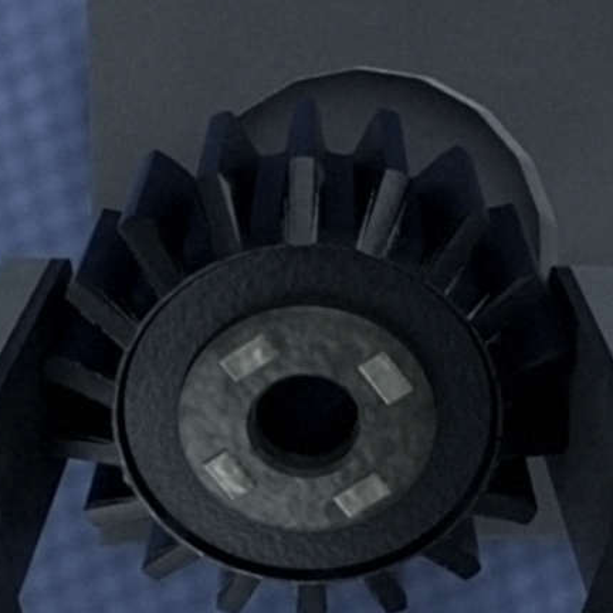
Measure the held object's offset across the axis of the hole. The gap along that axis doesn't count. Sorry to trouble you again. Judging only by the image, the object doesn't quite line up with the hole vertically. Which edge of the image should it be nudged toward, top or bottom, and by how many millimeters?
Top, 2.0 mm
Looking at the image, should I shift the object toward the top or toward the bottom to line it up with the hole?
Shift it toward the top of the image.
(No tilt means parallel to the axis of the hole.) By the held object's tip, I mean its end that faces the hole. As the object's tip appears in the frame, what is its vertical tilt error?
Tip tilted up
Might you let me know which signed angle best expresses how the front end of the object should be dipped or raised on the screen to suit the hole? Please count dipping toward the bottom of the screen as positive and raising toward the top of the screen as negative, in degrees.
+18°
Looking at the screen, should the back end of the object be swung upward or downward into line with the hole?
upward
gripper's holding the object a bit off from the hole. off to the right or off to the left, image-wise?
to the left
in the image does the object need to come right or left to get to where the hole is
right
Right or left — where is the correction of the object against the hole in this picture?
Right
